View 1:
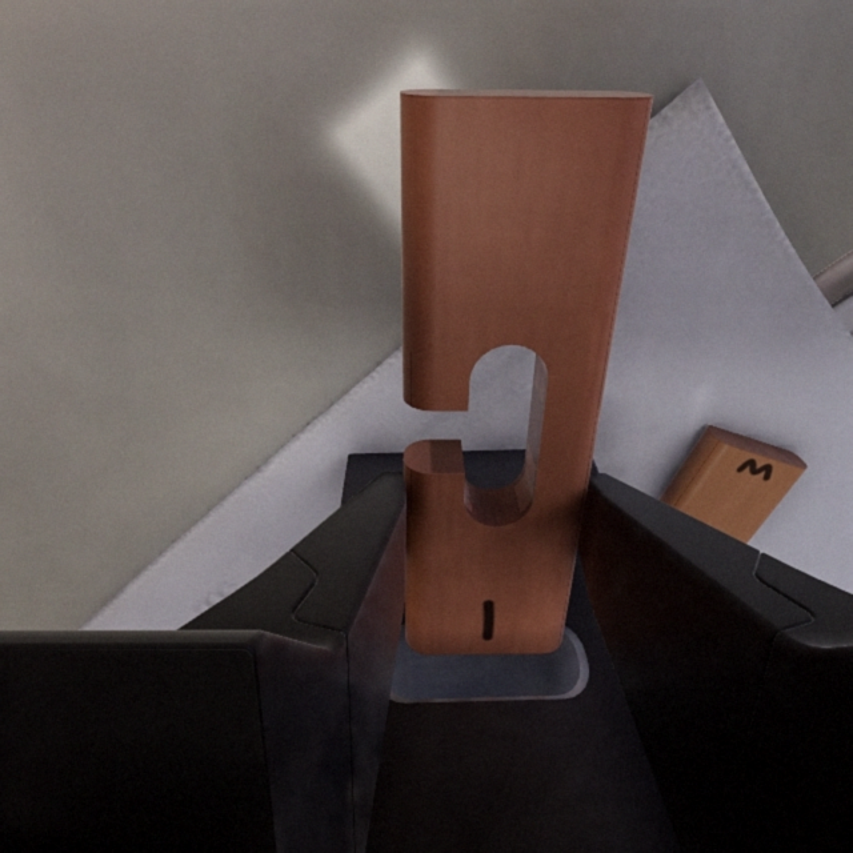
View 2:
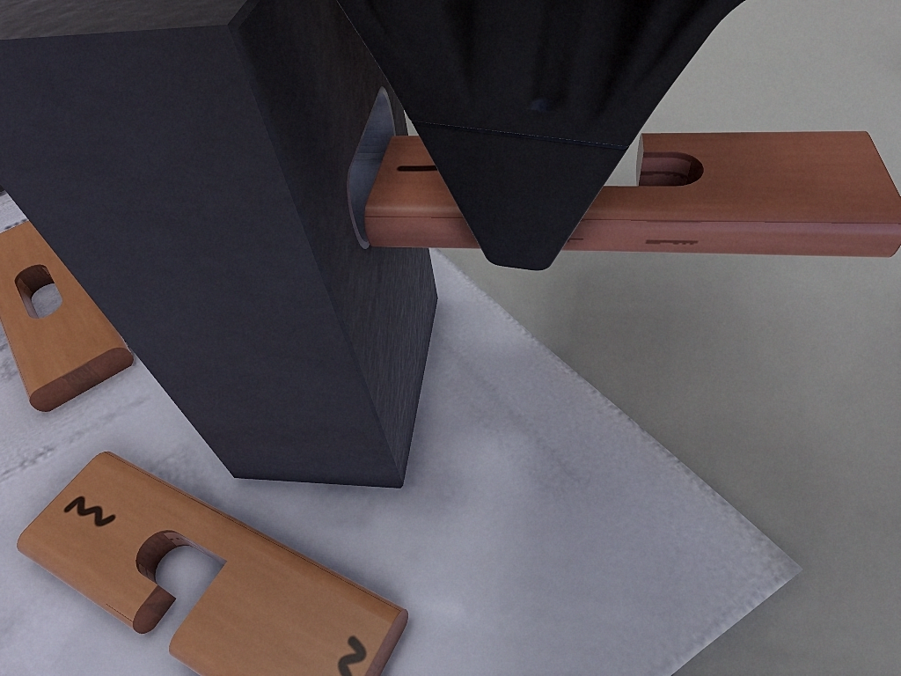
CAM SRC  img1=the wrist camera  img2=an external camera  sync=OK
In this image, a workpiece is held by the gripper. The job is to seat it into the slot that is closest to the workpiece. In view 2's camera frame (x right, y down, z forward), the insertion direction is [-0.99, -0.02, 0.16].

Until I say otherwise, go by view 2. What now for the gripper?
Move the workpiece 4.7 mm toward the top of the picture. Then guide it straight in.
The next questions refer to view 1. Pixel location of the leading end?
(483, 633)
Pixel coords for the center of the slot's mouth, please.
(480, 659)
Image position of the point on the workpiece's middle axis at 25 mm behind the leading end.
(491, 527)
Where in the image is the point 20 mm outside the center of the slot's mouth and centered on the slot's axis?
(483, 577)
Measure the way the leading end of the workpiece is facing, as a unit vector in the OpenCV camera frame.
[-0.01, 0.86, 0.51]
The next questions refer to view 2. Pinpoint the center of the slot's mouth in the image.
(374, 164)
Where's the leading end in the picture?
(383, 189)
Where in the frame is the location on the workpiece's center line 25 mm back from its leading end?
(508, 189)
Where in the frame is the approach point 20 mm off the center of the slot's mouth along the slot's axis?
(476, 162)
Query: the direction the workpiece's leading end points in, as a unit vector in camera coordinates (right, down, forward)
[-0.98, -0.05, 0.18]
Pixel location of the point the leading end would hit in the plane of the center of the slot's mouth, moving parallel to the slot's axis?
(379, 189)
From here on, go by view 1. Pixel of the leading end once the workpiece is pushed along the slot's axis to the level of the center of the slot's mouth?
(483, 636)
